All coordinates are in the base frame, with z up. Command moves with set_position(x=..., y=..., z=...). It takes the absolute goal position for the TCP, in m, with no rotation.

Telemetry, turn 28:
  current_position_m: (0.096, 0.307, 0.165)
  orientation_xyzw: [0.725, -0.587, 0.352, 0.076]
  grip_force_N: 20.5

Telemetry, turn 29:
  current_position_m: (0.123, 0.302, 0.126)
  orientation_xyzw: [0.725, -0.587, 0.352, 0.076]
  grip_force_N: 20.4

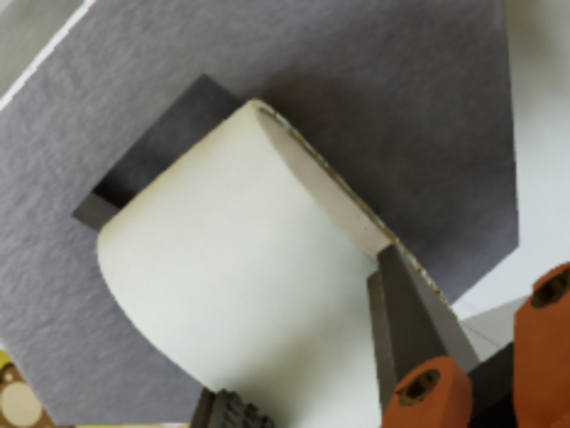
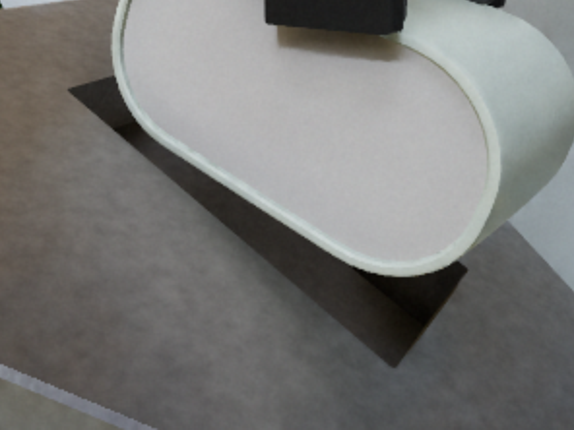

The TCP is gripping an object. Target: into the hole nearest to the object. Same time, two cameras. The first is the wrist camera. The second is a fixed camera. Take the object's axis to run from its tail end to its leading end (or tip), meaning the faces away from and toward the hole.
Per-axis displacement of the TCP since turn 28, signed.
(0.027, -0.005, -0.039)
